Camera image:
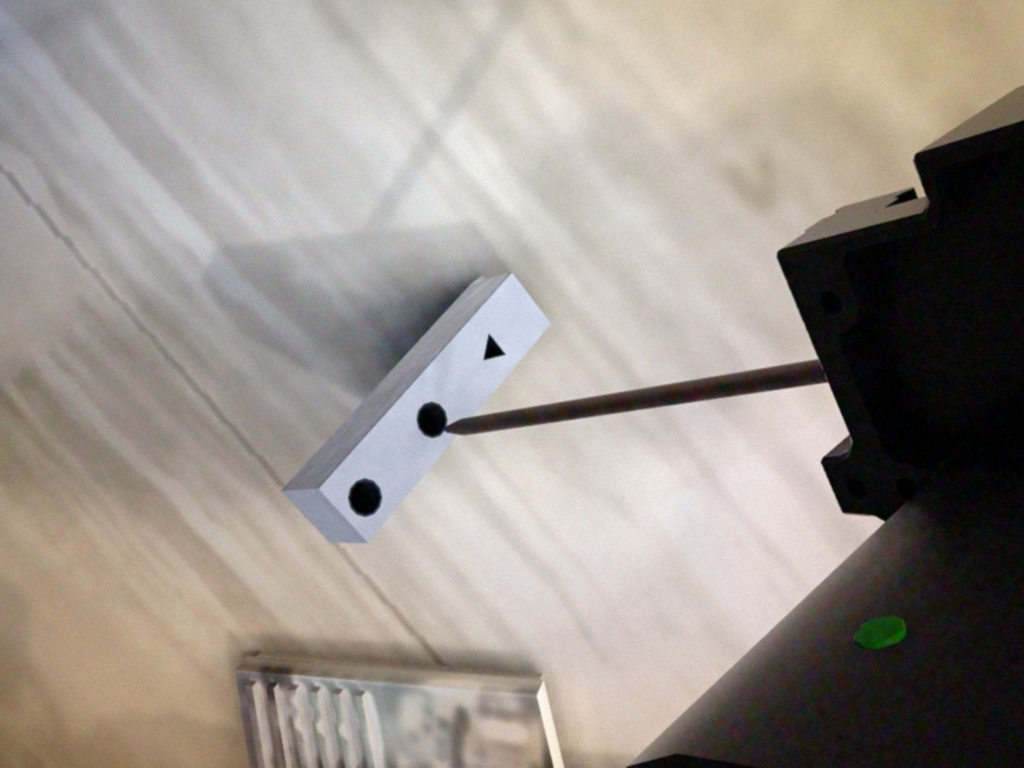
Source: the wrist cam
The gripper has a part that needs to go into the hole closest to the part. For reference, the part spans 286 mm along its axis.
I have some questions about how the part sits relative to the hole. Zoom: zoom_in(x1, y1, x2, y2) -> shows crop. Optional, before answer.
zoom_in(380, 360, 520, 500)
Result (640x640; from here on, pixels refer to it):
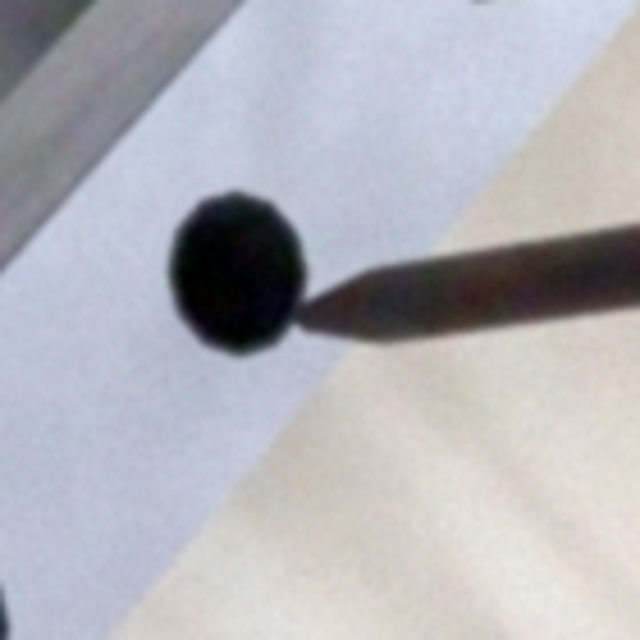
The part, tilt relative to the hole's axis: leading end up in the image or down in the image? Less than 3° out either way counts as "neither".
neither
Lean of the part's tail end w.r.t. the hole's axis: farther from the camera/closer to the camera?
farther
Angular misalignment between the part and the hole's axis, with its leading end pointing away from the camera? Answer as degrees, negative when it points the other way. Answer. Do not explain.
-3
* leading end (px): (298, 319)
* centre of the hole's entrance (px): (238, 273)
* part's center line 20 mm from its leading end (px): (494, 288)
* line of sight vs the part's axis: 36°
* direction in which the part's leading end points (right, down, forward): [-0.63, 0.12, 0.77]
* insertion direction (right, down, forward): [-0.59, 0.11, 0.80]
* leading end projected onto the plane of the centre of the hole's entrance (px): (244, 326)
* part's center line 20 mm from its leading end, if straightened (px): (480, 294)
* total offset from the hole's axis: 3.4 mm
